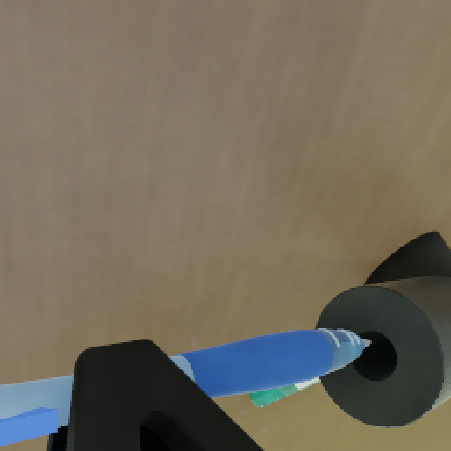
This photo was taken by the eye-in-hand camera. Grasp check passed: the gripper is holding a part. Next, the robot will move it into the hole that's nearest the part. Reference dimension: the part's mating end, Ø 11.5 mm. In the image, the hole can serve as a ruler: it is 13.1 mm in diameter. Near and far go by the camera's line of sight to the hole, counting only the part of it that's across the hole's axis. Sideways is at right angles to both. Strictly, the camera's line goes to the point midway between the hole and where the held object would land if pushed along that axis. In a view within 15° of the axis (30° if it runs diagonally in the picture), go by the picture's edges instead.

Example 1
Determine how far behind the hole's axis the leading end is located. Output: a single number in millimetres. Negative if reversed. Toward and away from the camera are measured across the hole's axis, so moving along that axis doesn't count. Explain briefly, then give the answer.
Leading end at [370, 342], hole at [372, 355]
Gap along the axis ≈ 9.3 mm
Pushed straight in, it lands at [385, 337]
Its miss has a component of 18.3 px toward the viewer
Scale that way ≈ 3.45 px/mm
Offset = 18.3 / 3.45 = 5.3 mm
Answer: -5.3
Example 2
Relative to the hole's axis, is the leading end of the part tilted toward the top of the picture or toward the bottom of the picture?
down
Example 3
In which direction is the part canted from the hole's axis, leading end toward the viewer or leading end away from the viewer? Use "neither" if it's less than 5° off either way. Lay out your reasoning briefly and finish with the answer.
If it were straight, the part would be seen about 26° from end-on
It's seen about 41° from end-on
Its rear end leans 41 - 26 = 15° away from the viewer, so its leading end points toward the viewer
Answer: toward
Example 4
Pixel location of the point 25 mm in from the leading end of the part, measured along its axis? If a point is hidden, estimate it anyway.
[297, 356]
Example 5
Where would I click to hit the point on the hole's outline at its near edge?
[394, 348]
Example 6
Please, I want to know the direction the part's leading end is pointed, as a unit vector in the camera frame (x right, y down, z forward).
[0.81, 0.03, 0.59]
